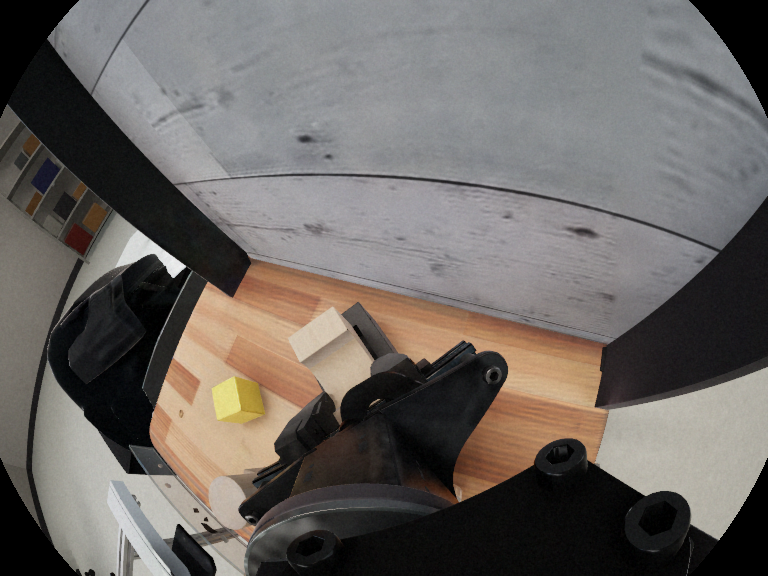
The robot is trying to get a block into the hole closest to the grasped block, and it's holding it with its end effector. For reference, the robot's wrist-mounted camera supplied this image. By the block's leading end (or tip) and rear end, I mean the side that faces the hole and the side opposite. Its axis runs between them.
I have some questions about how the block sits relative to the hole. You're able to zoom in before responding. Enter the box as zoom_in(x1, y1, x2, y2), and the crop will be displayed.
zoom_in(230, 260, 480, 510)
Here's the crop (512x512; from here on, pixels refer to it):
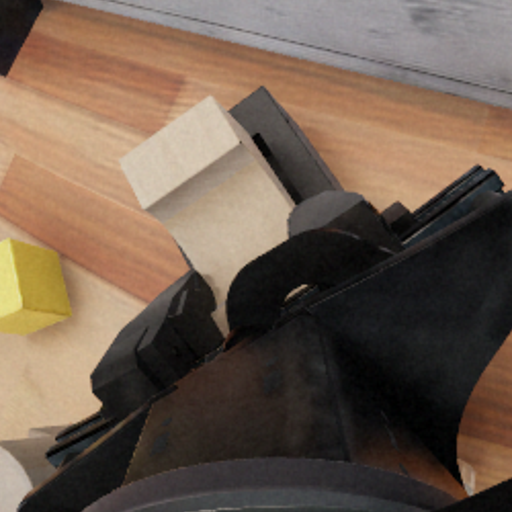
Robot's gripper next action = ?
Tilt the block's rear end 4.5° away from the viewer, pivoting on its leading end. Then push it straight in.
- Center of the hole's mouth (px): (268, 250)
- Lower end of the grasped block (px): (259, 246)
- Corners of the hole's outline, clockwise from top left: (173, 193), (258, 132), (380, 311), (280, 377)
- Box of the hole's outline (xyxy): [173, 132, 380, 377]
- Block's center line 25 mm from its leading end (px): (228, 231)
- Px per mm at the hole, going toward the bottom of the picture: 3.5
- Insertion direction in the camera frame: [0.27, 0.43, 0.86]
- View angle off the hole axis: 21.7°
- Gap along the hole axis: 6.4 mm
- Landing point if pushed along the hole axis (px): (267, 249)
